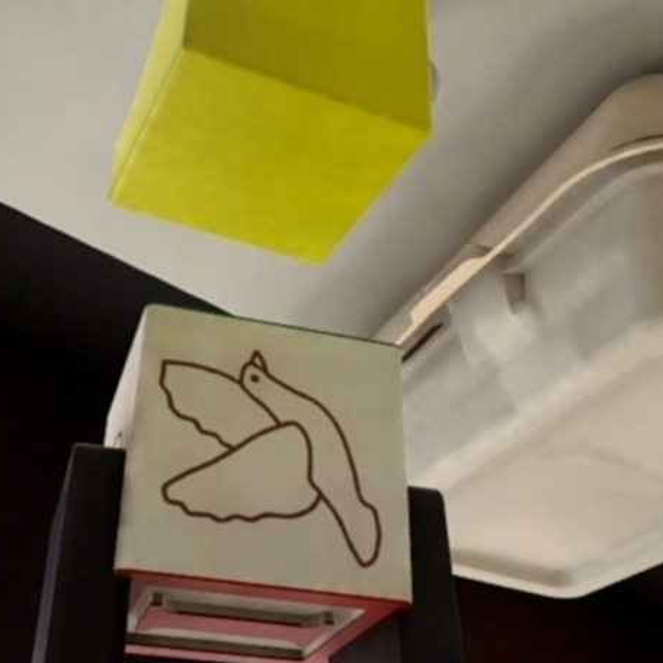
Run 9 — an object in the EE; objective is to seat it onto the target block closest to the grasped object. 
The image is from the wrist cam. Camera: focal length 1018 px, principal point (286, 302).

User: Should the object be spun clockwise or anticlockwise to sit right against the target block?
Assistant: clockwise
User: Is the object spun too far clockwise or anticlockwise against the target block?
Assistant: anticlockwise
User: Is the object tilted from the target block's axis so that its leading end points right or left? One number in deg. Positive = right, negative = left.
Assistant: -1
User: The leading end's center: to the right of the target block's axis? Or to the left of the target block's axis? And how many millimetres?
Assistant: 0.2 mm left
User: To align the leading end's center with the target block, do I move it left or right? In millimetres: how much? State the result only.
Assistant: 0.2 mm right
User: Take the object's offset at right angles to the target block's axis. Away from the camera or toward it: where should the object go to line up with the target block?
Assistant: Toward it
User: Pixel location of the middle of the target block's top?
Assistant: (260, 172)
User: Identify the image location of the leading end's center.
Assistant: (245, 383)
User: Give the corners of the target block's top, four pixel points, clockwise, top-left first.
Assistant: (181, 45), (437, 133), (320, 267), (103, 206)
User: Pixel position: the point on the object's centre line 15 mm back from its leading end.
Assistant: (239, 497)
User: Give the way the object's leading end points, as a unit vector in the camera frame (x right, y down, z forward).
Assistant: [0.02, -0.84, 0.54]
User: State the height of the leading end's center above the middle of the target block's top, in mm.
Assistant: 17.3
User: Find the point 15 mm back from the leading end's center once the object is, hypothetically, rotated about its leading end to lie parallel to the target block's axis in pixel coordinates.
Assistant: (238, 498)
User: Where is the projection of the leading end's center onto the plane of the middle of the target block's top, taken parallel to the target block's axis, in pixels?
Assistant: (253, 267)
